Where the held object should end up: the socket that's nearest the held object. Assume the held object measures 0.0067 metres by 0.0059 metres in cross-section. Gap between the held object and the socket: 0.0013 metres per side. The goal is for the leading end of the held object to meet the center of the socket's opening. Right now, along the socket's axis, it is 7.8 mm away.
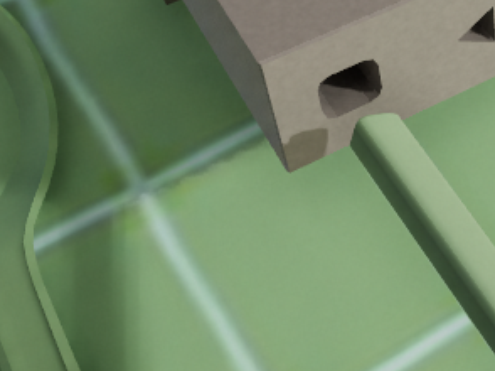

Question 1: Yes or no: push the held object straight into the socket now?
No. Twist the held object 23 degrees counterclockwise, as seen from its back end. Then push it straight in.
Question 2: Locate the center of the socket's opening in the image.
(350, 89)
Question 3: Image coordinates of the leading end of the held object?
(370, 127)
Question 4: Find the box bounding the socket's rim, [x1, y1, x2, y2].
[318, 59, 381, 118]
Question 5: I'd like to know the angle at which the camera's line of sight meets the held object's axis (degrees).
50 degrees
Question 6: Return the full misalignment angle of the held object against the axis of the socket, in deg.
1 degree
